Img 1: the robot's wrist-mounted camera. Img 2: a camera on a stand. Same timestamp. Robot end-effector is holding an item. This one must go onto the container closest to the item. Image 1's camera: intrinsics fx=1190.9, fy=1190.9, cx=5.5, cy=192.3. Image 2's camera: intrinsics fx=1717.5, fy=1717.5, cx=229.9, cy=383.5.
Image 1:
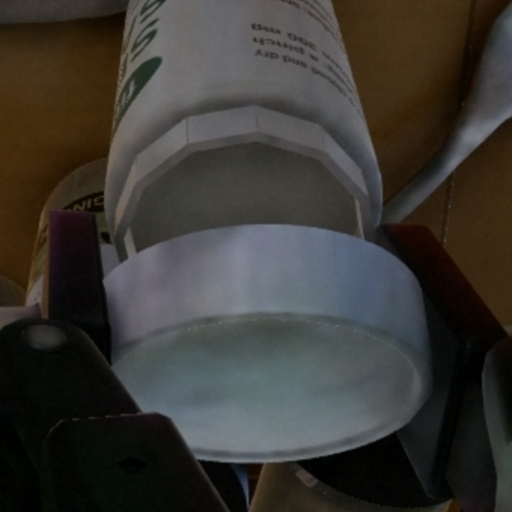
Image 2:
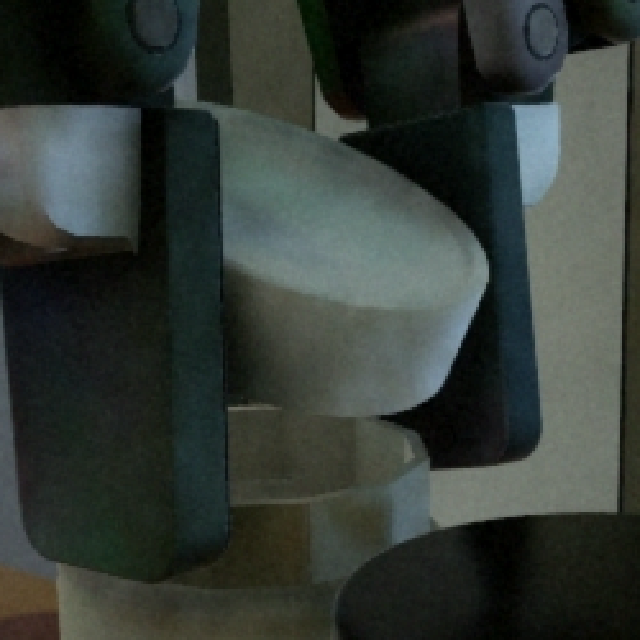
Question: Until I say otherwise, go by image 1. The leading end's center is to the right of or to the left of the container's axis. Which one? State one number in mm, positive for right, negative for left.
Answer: 0.1
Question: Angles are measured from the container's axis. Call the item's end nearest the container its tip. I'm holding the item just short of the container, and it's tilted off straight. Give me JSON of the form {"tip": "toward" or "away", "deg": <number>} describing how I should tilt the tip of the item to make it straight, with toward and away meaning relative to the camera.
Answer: {"tip": "away", "deg": 24.9}
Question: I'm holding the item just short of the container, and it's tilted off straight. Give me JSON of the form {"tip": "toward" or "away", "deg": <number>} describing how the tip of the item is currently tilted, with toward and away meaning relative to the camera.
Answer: {"tip": "toward", "deg": 24.9}
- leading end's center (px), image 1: [252, 312]
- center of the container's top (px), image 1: [244, 246]
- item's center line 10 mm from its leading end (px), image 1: [257, 383]
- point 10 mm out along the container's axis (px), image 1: [248, 287]
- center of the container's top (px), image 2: [250, 450]
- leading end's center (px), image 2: [248, 299]
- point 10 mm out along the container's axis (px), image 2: [247, 353]
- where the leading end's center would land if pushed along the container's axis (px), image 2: [252, 450]
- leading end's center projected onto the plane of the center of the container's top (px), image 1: [245, 248]
